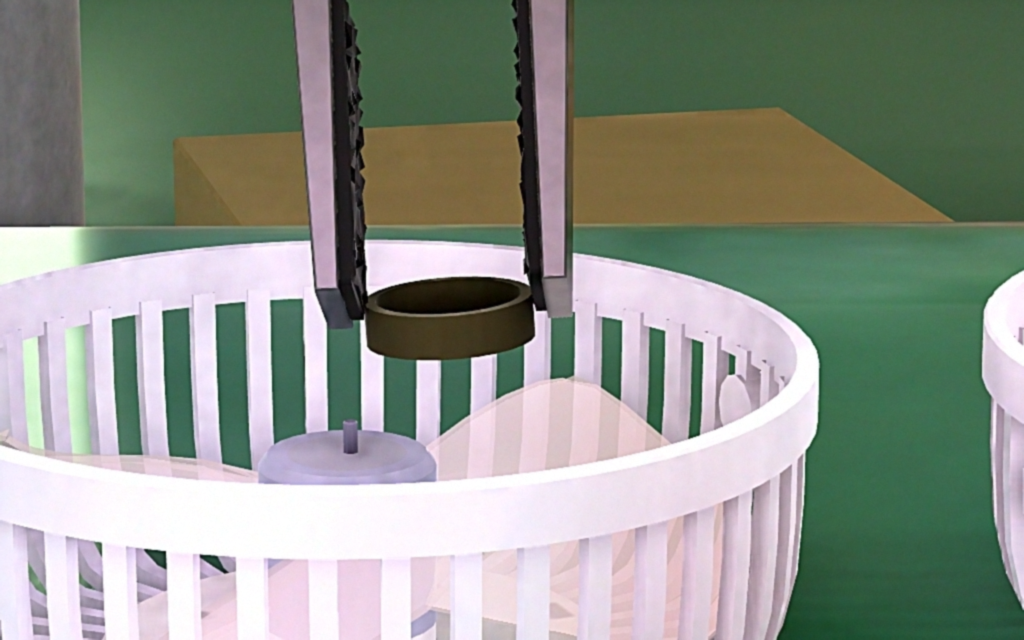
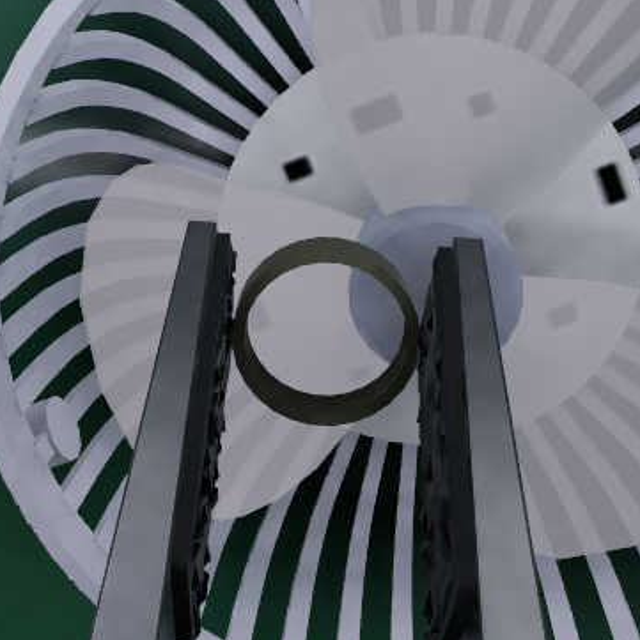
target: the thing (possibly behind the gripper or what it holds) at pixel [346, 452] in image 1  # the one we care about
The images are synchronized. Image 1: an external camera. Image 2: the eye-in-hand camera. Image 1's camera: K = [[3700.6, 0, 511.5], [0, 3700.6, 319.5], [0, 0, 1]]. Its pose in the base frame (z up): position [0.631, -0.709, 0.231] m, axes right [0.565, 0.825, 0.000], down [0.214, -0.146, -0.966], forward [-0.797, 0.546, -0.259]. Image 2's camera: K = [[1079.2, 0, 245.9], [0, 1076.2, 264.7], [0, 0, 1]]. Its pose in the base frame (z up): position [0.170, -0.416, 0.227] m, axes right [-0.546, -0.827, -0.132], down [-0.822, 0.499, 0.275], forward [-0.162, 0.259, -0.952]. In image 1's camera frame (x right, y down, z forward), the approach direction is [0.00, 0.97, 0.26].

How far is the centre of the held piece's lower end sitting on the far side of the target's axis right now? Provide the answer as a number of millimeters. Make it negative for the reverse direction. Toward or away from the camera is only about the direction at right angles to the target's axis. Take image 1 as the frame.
-2.0
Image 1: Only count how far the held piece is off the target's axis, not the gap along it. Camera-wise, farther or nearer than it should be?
Nearer
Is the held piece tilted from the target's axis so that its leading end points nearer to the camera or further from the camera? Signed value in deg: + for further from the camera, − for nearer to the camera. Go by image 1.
-1
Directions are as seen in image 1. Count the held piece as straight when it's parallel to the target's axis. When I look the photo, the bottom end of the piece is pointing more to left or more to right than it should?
right
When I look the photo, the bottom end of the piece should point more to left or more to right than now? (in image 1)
left
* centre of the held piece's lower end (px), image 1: [451, 338]
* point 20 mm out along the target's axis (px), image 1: [345, 339]
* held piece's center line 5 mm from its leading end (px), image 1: [449, 310]
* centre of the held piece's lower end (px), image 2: [325, 323]
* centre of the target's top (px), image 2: [435, 298]
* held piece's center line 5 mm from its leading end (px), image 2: [325, 334]
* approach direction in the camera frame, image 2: [0.13, -0.28, 0.95]
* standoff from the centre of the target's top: 20.6 mm
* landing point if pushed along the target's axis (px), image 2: [332, 285]
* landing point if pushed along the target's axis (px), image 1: [451, 455]
